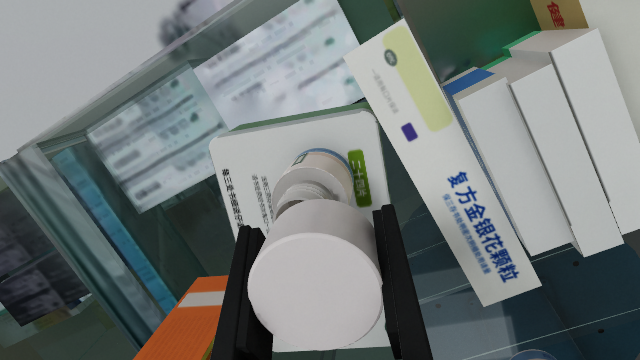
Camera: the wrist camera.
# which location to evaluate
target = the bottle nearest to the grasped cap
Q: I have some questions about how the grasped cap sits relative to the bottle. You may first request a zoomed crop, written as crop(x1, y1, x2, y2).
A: crop(260, 110, 460, 310)
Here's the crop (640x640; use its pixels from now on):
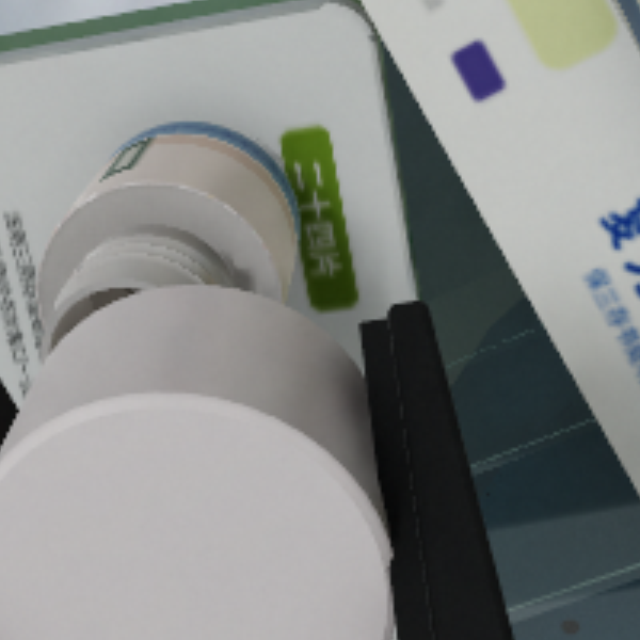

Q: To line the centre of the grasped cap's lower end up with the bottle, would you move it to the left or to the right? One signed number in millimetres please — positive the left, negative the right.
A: 12.8

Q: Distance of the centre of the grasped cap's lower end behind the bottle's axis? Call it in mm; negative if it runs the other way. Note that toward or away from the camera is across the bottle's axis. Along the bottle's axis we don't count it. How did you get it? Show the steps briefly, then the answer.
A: Leading end at [202, 453], bottle at [128, 363]
Gap along the axis ≈ 40.9 mm
Pushed straight on, it lands at [245, 309]
Its miss has a component of 92.5 px toward the viewer
Scale that way ≈ 6.36 px/mm
Offset = 92.5 / 6.36 = 14.5 mm
=> -14.5

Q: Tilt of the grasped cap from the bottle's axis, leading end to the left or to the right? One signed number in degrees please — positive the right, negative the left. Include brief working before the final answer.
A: Leading end at [202, 453]
20 mm back along its center line: [182, 556]
If it were straight, that would be at [172, 556]
The difference has a component of 9.5 px to the right
At about 10.47 px/mm, that's 9.5 / 10.47 = 0.9 mm
Its rear end leans asin(0.9 / 20) = 3° that way, so its leading end points to the left
=> -3
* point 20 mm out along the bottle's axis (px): [97, 428]
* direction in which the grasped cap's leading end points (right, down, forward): [0.10, -0.32, 0.94]
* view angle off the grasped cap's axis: 30°
